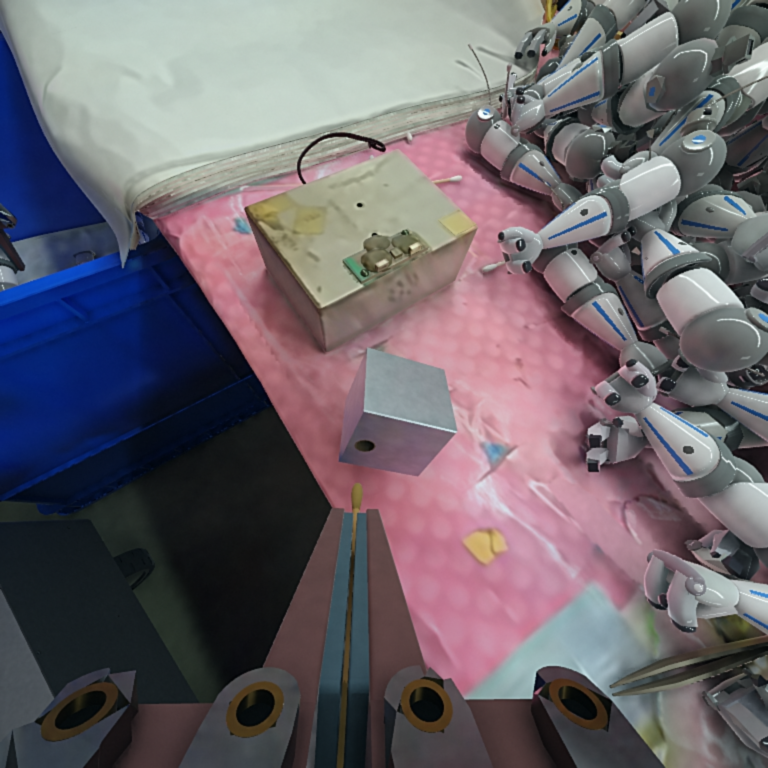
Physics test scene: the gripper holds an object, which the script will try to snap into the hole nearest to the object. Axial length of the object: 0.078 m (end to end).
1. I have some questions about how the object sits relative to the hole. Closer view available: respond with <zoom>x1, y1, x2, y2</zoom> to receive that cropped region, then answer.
<zoom>260, 410, 430, 580</zoom>
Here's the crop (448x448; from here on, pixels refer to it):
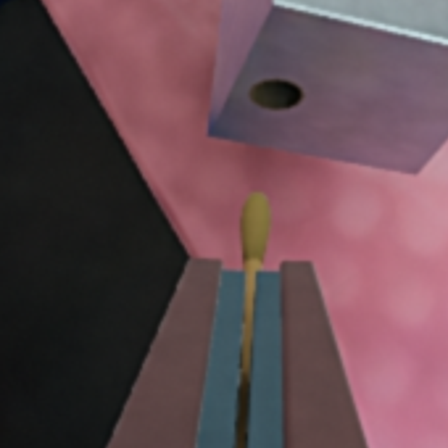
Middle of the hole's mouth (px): [276, 94]
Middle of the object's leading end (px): [257, 195]
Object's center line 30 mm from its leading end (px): [245, 371]
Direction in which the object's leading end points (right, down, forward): [-0.02, -0.48, 0.88]
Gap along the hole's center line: 16 mm
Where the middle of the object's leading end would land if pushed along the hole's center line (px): [262, 112]
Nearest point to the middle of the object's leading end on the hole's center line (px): [273, 178]
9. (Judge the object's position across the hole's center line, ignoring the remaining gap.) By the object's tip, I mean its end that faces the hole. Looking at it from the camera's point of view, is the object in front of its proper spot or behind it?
behind
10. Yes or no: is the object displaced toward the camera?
No
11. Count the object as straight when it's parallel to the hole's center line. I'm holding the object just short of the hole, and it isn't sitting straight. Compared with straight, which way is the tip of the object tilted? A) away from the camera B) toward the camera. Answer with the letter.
A
